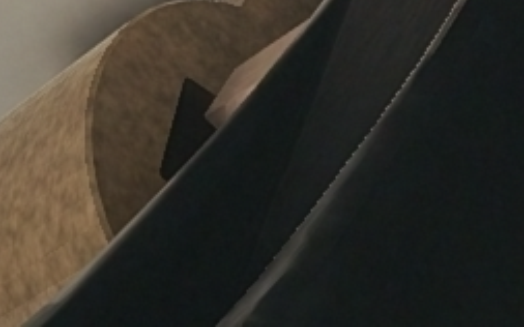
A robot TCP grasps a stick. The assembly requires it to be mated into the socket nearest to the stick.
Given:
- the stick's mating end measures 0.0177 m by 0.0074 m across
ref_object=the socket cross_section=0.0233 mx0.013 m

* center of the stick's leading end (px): (282, 148)
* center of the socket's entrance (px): (259, 182)
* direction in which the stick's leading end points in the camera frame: [-0.50, 0.45, 0.74]
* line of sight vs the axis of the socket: 47°
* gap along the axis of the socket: 4.6 mm
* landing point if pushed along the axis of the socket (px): (254, 165)

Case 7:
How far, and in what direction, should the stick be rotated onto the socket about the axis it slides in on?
13 degrees counterclockwise

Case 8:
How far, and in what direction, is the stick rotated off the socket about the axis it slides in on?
13 degrees clockwise

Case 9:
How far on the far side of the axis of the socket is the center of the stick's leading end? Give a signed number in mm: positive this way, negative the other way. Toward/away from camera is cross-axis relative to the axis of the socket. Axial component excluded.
0.5

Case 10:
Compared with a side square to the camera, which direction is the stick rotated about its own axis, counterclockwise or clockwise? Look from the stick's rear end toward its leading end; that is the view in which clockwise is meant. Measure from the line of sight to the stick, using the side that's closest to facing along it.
counterclockwise

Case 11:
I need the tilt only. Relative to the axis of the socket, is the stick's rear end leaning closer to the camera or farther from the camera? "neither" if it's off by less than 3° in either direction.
closer

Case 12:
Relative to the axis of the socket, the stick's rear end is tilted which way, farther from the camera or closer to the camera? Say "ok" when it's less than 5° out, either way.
closer

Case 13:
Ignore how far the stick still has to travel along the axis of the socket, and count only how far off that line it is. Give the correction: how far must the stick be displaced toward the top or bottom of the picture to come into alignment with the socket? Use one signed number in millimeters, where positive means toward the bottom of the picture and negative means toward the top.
+1.7 mm
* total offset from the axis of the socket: 1.8 mm
